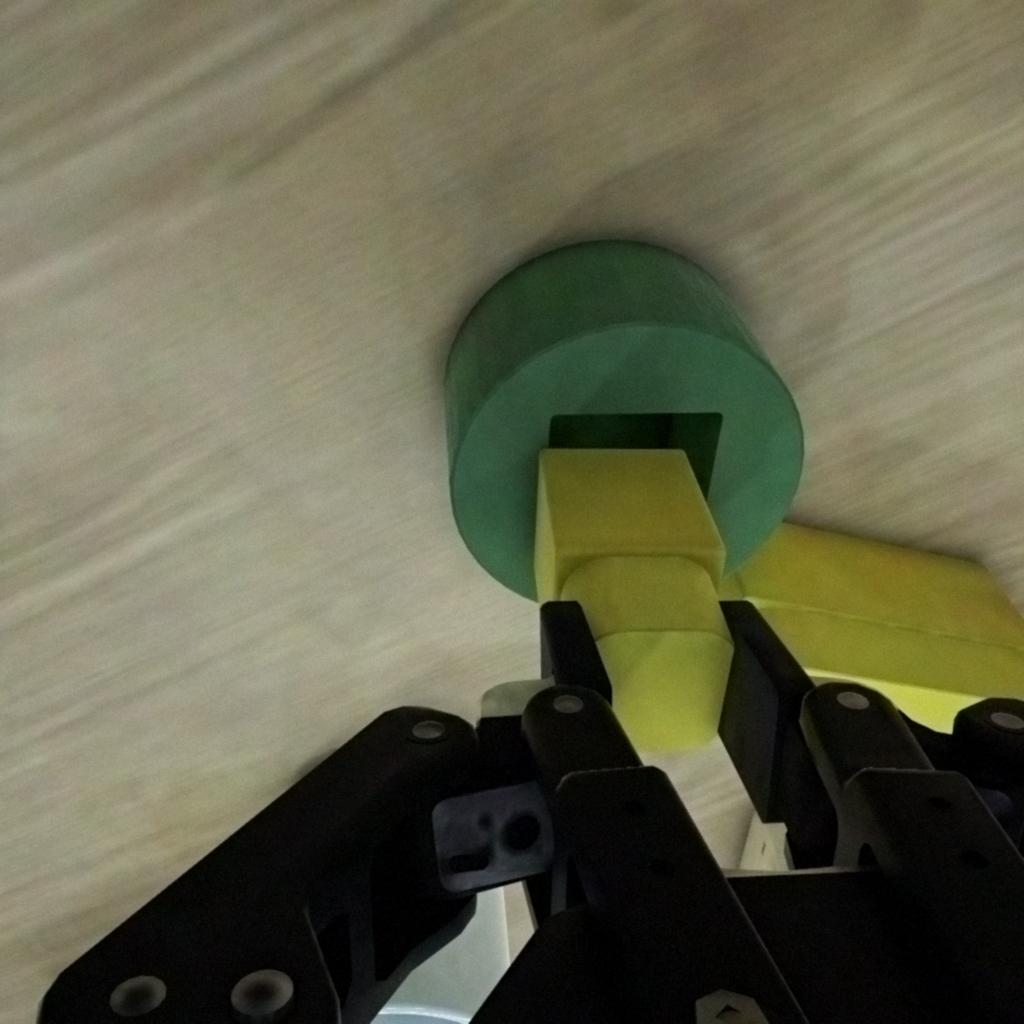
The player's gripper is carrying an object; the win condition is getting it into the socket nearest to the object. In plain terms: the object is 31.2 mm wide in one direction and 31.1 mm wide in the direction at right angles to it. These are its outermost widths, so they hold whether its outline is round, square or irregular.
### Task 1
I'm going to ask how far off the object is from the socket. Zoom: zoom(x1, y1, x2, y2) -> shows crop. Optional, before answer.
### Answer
zoom(450, 360, 920, 830)
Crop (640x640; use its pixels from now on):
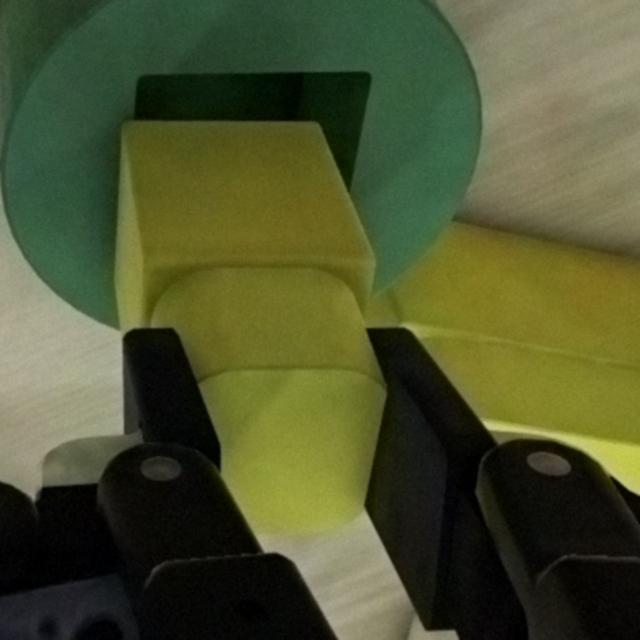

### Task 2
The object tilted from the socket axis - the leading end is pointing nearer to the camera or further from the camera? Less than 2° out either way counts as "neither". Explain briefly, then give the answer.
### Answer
Leading end at [213, 204]
50 mm back along its center line: [265, 409]
If it were straight, that would be at [277, 433]
The difference has a component of 24.8 px nearer to the camera
At about 5.2 px/mm, that's 24.8 / 5.2 = 4.8 mm
Its tail end leans asin(4.8 / 50) = 6° that way, so its leading end points further from the camera
=> Further

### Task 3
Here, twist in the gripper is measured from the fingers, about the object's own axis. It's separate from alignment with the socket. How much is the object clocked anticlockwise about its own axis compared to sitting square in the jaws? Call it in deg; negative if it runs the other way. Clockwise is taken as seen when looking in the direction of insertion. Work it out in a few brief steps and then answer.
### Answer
Across its leading end, its midline runs from [117, 204] to [308, 204]
Square in the fingers, that would run from [117, 204] to [308, 204]
So it's rolled about 0°
=> 0

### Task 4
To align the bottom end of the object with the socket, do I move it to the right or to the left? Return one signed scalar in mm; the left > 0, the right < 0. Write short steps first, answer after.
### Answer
Leading end at [213, 204], socket at [243, 170]
Gap along the axis ≈ 2.8 mm
Pushed straight in, it lands at [210, 194]
Its miss has a component of 37.7 px to the left
Scale that way ≈ 6.19 px/mm
Offset = 37.7 / 6.19 = 6.1 mm
=> -6.1

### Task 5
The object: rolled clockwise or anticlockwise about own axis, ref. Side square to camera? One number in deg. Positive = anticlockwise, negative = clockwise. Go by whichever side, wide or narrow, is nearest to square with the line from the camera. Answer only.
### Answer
-17

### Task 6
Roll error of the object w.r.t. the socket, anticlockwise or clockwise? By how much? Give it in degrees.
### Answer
0°

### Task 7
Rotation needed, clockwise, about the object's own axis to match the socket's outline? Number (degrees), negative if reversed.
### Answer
0

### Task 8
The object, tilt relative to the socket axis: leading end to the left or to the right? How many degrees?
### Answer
Right, 1°

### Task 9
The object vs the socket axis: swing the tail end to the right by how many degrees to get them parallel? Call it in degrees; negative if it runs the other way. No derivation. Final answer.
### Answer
1

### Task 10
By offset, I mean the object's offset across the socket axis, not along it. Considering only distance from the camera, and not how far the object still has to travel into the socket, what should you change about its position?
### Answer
Move it closer to the camera

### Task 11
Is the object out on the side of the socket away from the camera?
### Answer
Yes
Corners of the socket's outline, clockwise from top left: [137, 74], [373, 71], [337, 256], [123, 262]
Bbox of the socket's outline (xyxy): [123, 71, 373, 262]
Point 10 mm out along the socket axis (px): [254, 208]
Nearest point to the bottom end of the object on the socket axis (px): [246, 180]
